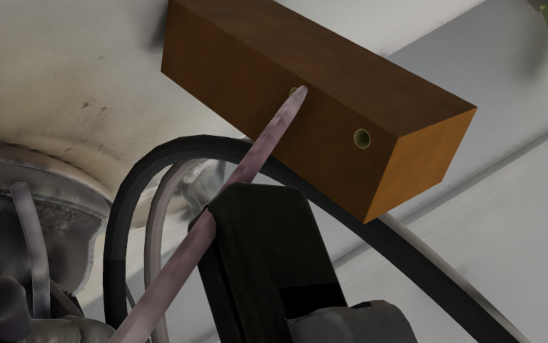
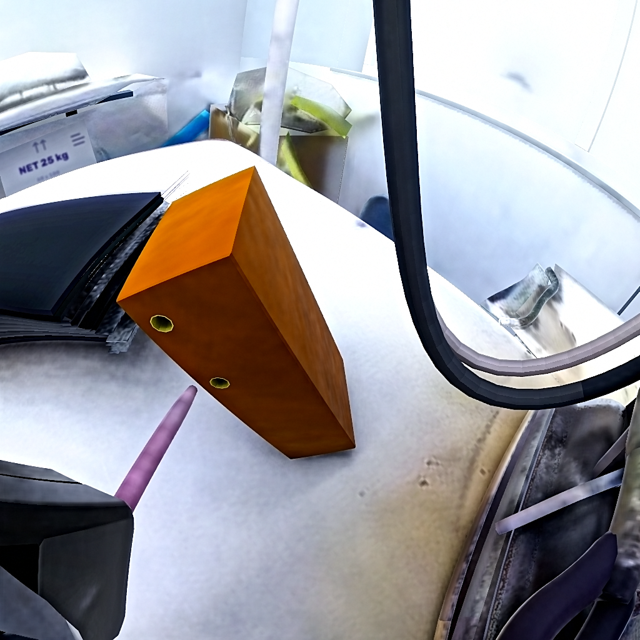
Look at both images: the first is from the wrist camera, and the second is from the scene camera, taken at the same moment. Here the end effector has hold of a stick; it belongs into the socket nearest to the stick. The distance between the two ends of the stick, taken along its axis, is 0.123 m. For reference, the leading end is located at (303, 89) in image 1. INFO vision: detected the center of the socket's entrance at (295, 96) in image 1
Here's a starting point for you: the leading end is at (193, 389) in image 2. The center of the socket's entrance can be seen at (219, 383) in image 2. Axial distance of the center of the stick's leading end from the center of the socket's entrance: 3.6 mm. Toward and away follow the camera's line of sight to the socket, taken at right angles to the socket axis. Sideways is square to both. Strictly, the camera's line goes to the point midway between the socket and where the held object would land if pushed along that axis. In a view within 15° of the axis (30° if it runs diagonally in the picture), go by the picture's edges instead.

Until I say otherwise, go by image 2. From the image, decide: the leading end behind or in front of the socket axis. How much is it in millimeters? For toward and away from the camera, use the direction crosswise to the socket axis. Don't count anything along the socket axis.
0.5 mm in front
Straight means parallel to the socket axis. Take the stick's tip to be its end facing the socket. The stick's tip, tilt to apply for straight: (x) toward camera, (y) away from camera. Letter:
x
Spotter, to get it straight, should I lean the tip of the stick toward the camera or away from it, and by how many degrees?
Toward the camera, 25°
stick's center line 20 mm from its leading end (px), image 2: (162, 437)
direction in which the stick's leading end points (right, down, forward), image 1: [0.32, -0.52, 0.79]
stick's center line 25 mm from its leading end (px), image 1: (275, 130)
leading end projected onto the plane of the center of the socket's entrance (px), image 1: (311, 87)
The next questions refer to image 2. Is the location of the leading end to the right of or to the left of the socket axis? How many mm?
6.9 mm left
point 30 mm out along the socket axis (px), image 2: (210, 492)
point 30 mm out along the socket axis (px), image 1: (218, 114)
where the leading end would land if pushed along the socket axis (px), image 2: (194, 377)
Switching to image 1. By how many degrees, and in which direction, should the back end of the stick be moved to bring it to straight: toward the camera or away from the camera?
21°, away from the camera
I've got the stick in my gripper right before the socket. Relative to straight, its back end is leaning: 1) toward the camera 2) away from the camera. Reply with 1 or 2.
1
